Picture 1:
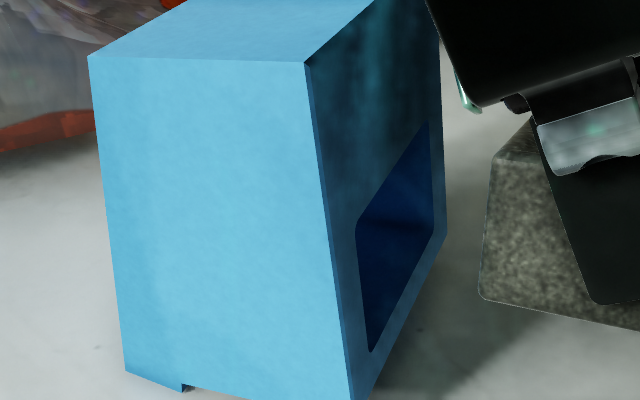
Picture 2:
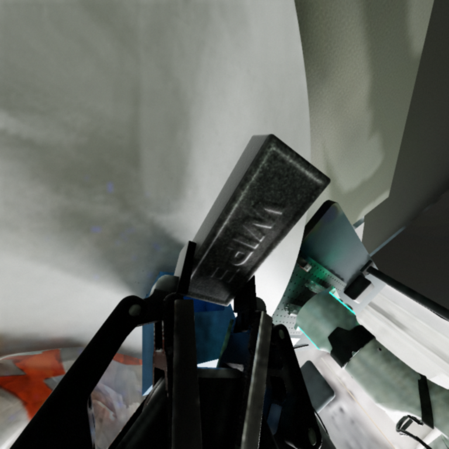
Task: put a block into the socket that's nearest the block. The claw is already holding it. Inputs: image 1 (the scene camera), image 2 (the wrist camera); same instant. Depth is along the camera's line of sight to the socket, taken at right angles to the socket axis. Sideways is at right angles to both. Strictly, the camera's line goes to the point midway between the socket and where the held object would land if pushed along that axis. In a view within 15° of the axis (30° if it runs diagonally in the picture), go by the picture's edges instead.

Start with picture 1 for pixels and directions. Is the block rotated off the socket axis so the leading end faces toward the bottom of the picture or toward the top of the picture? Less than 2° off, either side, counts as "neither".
up
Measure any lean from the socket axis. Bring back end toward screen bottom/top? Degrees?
Toward screen top, 3°
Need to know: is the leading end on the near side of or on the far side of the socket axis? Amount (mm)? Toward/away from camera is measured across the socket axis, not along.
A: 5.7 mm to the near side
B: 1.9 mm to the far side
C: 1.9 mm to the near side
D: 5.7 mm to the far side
D
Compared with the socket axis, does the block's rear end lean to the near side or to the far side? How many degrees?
far side, 1°
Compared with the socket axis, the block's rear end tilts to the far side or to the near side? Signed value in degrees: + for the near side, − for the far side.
-1
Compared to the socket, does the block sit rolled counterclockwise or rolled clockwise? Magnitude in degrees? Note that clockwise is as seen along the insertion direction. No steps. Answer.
clockwise, 14°
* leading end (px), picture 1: [506, 195]
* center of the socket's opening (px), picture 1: [400, 228]
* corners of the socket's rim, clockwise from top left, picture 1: [428, 115], [434, 230], [369, 357], [353, 226]
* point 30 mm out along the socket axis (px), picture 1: [533, 244]
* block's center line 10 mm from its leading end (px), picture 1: [552, 202]
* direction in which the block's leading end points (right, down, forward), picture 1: [-0.91, -0.16, 0.39]
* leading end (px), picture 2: [201, 286]
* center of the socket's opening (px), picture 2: [199, 295]
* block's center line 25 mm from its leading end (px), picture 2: [215, 266]
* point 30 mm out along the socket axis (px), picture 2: [213, 276]
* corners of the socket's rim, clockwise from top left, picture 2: [173, 279], [216, 282], [225, 310], [176, 313]
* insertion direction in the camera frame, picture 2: [-0.50, 0.76, 0.40]
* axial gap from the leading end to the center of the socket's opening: 22.2 mm
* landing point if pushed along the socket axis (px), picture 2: [191, 300]
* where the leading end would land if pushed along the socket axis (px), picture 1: [412, 186]
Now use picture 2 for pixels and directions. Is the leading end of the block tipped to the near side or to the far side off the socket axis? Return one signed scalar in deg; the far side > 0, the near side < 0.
-3
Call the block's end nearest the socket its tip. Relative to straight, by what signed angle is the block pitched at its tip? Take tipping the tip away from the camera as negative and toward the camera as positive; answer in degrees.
+3°
